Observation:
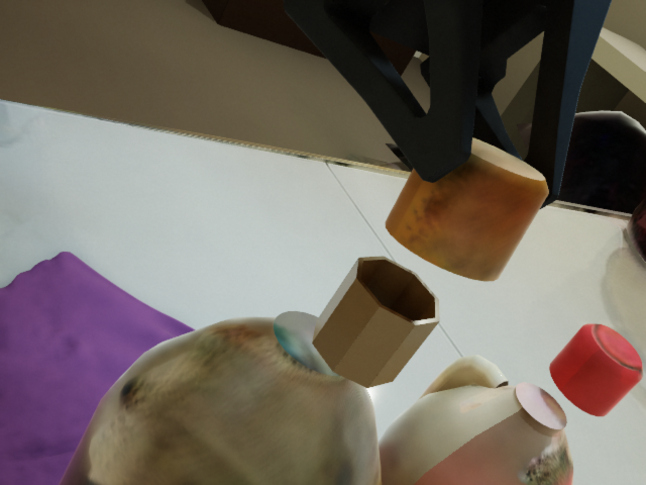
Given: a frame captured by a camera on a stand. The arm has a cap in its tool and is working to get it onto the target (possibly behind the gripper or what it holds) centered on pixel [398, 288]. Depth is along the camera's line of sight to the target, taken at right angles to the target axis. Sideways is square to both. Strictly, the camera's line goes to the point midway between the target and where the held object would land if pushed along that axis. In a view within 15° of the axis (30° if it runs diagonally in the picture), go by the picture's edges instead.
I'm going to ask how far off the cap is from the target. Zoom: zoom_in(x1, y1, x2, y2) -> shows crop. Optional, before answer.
zoom_in(270, 90, 550, 370)
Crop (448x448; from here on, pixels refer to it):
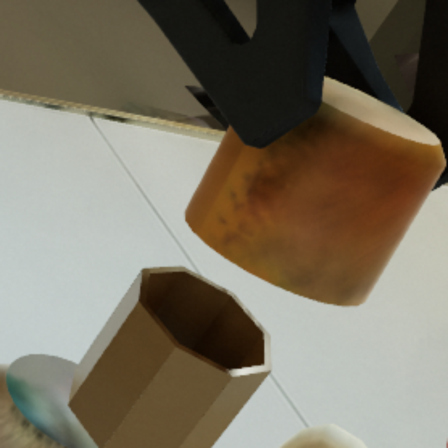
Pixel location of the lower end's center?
(275,253)
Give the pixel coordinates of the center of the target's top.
(206,318)
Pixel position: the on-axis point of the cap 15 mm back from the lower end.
(314,175)
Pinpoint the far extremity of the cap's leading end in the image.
(292,232)
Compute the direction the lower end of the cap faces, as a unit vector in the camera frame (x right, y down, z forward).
[-0.38, 0.86, 0.33]
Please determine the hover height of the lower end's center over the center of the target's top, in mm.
16.9
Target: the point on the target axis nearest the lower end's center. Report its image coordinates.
(258,246)
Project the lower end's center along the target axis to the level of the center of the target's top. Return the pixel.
(223,324)
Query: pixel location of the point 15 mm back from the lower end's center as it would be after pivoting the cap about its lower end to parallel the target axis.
(325,185)
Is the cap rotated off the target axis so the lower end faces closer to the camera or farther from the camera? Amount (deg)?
8° closer
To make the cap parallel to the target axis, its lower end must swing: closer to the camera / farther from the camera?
Farther
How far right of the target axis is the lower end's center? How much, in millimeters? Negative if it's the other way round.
3.0
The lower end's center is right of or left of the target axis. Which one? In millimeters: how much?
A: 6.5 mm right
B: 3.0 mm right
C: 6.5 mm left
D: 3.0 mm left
B
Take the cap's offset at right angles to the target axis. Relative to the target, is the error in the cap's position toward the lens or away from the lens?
Away from the lens
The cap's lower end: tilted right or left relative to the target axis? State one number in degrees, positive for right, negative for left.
9
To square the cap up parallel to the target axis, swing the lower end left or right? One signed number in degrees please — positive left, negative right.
9
